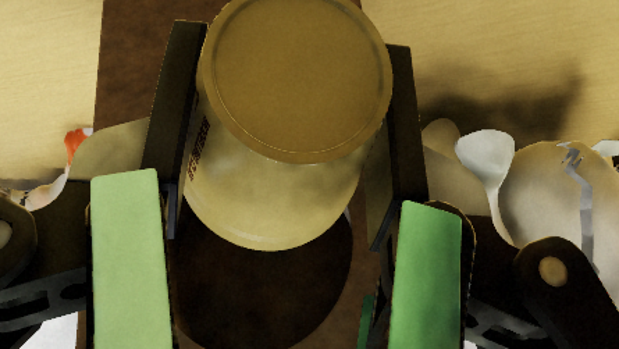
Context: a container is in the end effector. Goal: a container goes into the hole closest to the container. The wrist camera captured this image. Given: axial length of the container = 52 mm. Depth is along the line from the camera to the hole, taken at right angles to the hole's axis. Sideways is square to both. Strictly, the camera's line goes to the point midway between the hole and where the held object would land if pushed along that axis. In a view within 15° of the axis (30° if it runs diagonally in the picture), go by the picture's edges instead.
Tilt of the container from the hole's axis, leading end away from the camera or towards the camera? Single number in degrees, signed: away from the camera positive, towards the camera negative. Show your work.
Leading end at (268, 150)
50 mm back along its center line: (297, 63)
If it were straight, that would be at (228, 52)
The difference has a component of 36.8 px towards the camera
At about 4.59 px/mm, that's 36.8 / 4.59 = 8.0 mm
Its rear end leans asin(8.0 / 50) = 9° that way, so its leading end points away from the camera
Final answer: 9

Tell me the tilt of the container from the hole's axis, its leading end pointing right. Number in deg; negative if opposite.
-12

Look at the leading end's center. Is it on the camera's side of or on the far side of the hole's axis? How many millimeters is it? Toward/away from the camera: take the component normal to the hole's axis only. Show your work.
Leading end at (268, 150), hole at (252, 239)
Gap along the axis ≈ 17.4 mm
Pushed straight in, it lands at (278, 174)
Its miss has a component of 42.7 px away from the camera
Scale that way ≈ 3.76 px/mm
Offset = 42.7 / 3.76 = 11.4 mm
Final answer: Far side, 11.4 mm
